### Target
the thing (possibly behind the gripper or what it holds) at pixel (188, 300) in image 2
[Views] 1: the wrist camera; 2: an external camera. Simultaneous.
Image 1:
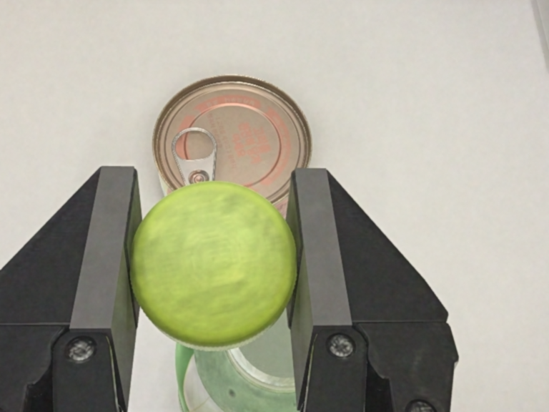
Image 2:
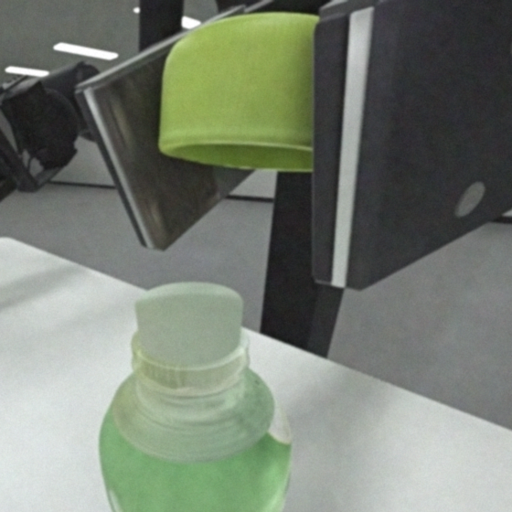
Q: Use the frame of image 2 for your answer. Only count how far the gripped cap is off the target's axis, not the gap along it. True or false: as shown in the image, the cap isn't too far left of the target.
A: True

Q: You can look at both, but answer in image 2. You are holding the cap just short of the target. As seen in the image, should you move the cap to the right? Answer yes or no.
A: No

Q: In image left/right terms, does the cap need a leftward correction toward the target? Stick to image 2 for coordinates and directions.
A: Yes

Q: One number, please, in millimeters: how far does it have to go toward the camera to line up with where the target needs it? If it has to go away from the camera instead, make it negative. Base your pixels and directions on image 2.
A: -11.6 mm

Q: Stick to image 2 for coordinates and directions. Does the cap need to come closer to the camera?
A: No.

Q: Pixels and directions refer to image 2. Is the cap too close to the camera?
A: Yes.

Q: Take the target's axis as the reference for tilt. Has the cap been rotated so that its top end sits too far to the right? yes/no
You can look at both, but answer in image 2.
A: yes

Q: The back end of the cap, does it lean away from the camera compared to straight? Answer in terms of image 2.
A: Yes

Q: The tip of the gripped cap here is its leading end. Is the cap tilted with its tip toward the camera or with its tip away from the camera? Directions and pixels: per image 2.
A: It's tilted 7° with its tip toward the camera.
